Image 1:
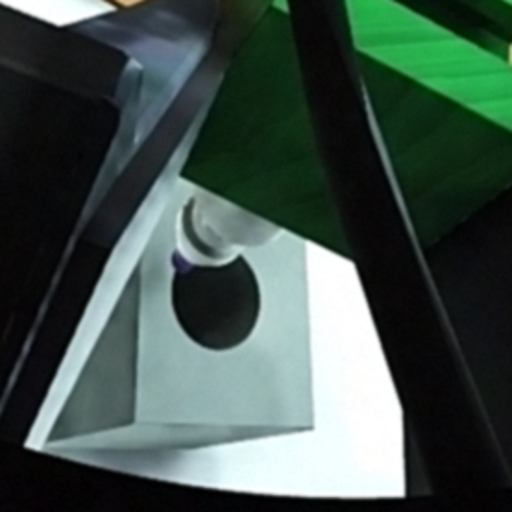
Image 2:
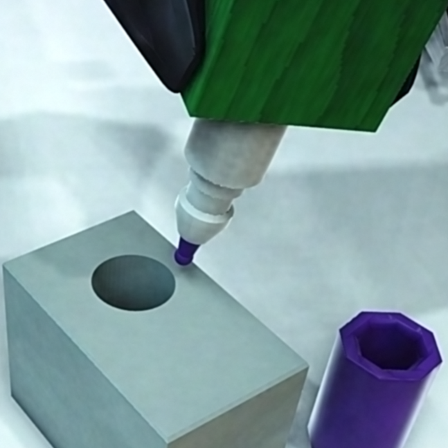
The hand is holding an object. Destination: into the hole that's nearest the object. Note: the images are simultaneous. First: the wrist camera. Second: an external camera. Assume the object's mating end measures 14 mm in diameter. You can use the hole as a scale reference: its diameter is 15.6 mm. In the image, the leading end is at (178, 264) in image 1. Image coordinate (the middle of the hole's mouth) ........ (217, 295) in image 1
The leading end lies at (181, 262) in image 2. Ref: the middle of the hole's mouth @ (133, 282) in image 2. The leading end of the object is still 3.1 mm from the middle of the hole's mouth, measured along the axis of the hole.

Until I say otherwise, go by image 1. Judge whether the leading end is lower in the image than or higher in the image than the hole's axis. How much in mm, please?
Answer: Higher, 6.2 mm

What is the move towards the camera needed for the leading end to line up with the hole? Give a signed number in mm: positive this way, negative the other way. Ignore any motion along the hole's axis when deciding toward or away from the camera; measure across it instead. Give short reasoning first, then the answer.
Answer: Image 1: leading end at (178, 264), hole at (217, 295)
Image 2: leading end at (181, 262), hole at (133, 282)
Let g be the gap along the axis, d the offset away from image 1's camera, and s the offset downward in image 1
s ≈ -6.2 mm
In image 1 it looks -3.9 mm out along the axis: 0.54 g + 0.84 d + 0.03 s = -3.9
In image 2 it looks 4.1 mm out along the axis: 0.75 g - 0.58 d + 0.31 s = 4.1
Solving: g = 3.1 mm, d = -6.4 mm
=> -6.4

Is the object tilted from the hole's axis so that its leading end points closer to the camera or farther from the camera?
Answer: Farther

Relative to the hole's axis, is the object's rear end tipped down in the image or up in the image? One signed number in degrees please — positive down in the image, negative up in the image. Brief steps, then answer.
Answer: Leading end at (178, 264)
50 mm back along its center line: (335, 95)
If it were straight, that would be at (395, 171)
The difference has a component of 92.1 px up in the image
At about 9.06 px/mm, that's 92.1 / 9.06 = 10.2 mm
Its rear end leans asin(10.2 / 50) = 12° that way, so its leading end points down in the image
=> -12
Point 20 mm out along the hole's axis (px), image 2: (140, 192)
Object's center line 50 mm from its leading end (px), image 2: (288, 10)
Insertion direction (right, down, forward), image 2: [-0.03, 0.67, 0.74]
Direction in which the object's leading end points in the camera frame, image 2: [-0.23, 0.61, 0.76]
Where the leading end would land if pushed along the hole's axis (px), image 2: (179, 275)
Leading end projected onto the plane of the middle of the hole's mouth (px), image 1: (168, 268)

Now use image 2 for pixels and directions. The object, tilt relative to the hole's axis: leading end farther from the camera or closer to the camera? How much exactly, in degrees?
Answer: Farther, 2°

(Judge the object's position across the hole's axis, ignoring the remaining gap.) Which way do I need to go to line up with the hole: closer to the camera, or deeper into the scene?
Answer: Closer to the camera.
